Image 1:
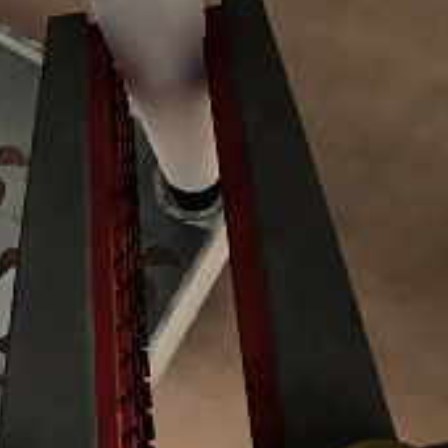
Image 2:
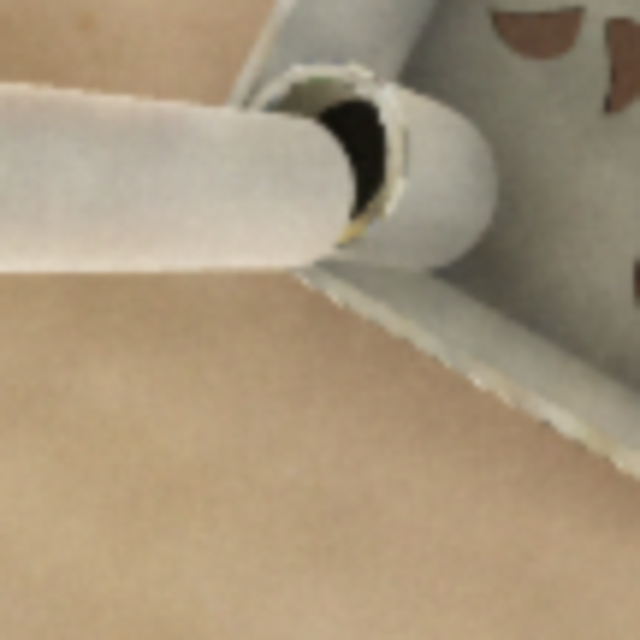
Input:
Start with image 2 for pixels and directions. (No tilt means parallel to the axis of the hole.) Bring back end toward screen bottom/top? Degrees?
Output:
Toward screen top, 6.7°
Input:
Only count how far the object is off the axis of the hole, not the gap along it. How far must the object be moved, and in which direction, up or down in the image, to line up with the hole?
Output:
3 mm up
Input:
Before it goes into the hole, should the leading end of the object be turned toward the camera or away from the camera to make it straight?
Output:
away
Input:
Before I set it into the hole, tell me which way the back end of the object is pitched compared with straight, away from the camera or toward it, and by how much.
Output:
Away from the camera by 7.3°
